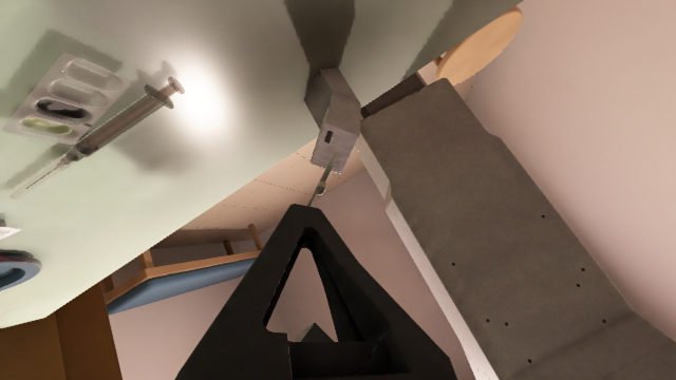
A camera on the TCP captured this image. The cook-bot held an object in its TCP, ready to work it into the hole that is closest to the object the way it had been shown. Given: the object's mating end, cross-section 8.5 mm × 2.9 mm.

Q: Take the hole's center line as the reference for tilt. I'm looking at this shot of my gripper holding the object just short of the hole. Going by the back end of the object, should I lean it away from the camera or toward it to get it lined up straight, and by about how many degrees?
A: Away from the camera, 3°
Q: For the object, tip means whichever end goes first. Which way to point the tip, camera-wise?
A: Toward the camera.
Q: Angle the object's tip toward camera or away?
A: toward
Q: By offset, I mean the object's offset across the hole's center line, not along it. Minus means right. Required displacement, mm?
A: 7.4 mm
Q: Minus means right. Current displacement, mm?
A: -7.4 mm
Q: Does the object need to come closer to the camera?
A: Yes.
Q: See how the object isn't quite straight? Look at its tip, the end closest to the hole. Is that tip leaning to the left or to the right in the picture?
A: Right
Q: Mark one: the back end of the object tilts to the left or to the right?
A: left
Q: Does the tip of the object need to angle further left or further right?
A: Further left
